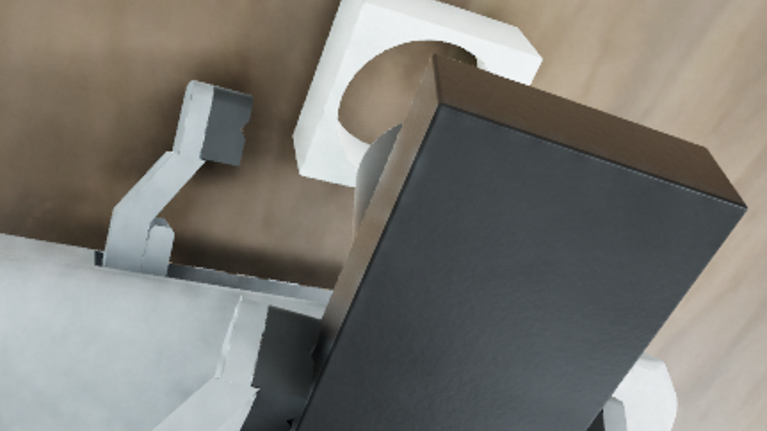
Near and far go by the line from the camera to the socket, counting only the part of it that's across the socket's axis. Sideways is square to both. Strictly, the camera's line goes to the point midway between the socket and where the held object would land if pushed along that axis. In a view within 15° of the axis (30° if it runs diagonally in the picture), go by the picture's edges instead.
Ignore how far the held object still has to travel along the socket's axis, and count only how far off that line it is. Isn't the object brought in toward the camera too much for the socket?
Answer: No
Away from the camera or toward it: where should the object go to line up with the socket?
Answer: Toward it
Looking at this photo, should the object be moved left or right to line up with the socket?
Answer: It should be moved right.
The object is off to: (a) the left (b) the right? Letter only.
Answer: a
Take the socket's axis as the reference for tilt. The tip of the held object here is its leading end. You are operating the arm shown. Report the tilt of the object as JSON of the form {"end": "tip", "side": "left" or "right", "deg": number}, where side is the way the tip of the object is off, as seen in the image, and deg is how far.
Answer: {"end": "tip", "side": "right", "deg": 9}
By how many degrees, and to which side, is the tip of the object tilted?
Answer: 9° to the right
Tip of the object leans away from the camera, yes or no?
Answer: Yes
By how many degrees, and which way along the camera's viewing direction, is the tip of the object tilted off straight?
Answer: 6° away from the camera
